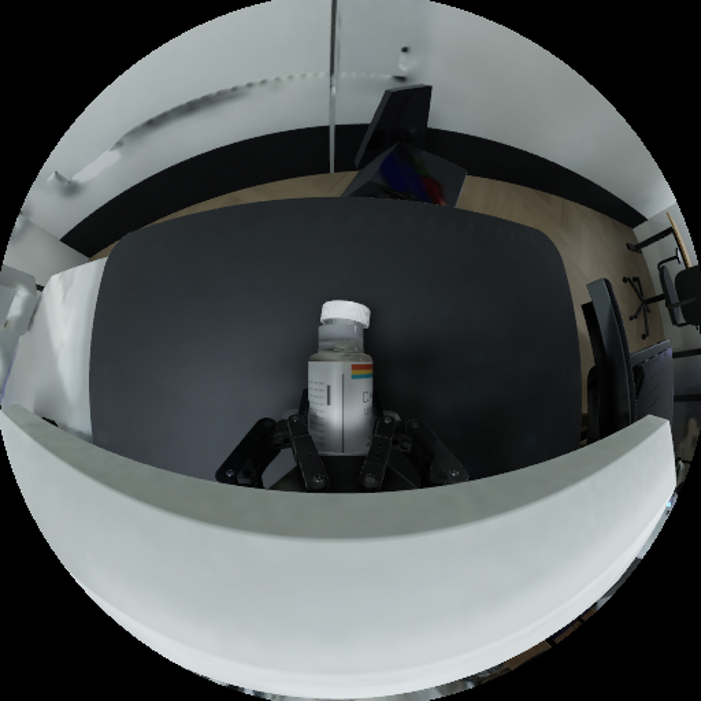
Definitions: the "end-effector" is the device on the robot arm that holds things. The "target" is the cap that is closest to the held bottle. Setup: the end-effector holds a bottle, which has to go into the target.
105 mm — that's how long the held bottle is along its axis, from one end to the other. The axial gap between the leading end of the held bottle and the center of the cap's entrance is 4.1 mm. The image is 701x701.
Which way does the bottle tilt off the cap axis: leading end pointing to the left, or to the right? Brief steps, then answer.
Leading end at (340, 327)
50 mm back along its center line: (340, 390)
If it were straight, that would be at (332, 390)
The difference has a component of 7.9 px to the right
At about 1.29 px/mm, that's 7.9 / 1.29 = 6.1 mm
Its rear end leans asin(6.1 / 50) = 7° that way, so its leading end points to the left
Answer: left

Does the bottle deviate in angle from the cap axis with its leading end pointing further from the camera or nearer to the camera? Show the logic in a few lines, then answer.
If it were straight, the bottle would be seen about 78° from end-on
It's seen about 83° from end-on
Its rear end leans 83 - 78 = 5° further from the camera, so its leading end points nearer to the camera
Answer: nearer

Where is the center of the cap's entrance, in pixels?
(344, 324)

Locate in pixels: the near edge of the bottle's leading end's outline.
(341, 324)

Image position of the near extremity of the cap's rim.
(345, 319)

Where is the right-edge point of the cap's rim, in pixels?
(365, 327)

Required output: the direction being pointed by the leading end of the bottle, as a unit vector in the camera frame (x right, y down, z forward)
[0.01, -1.00, 0.04]

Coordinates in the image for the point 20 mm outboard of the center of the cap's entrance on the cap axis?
(341, 348)

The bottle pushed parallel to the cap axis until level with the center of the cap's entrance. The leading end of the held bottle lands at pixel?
(341, 322)

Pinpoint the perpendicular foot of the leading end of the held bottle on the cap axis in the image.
(343, 329)
